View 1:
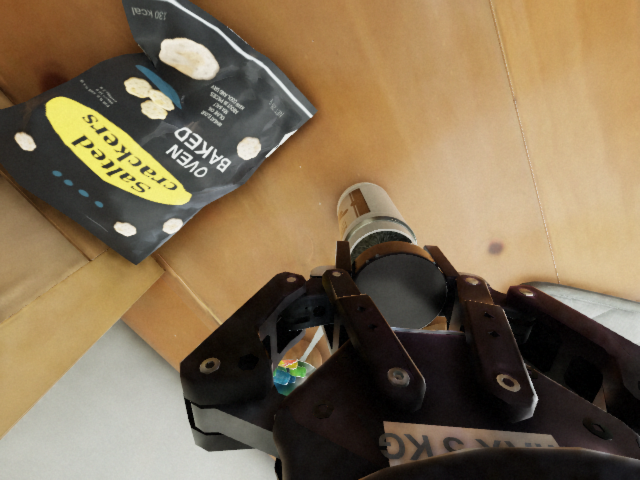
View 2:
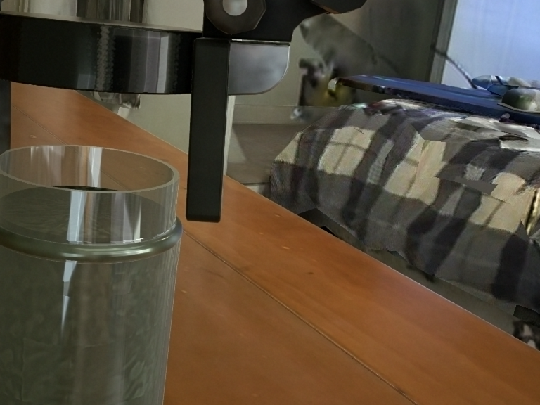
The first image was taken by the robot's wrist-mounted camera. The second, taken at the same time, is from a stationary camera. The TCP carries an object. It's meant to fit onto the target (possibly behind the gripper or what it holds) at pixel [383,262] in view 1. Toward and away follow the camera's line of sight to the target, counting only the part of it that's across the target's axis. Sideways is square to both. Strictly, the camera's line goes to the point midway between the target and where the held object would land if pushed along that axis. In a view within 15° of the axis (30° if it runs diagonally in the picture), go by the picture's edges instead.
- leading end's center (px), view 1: (391, 282)
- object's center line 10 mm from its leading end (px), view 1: (396, 294)
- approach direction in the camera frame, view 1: [0.01, -0.44, 0.90]
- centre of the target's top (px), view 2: (87, 166)
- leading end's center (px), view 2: (95, 80)
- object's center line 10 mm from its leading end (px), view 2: (98, 32)
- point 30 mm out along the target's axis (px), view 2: (97, 26)
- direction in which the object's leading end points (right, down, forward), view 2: [-0.10, 0.97, 0.22]
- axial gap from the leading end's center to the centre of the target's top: 18.9 mm
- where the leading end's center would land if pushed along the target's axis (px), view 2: (90, 167)
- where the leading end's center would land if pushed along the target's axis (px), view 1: (384, 263)

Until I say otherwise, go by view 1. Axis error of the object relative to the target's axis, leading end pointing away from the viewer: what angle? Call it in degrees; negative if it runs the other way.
+3

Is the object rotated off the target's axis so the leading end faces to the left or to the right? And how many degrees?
0°
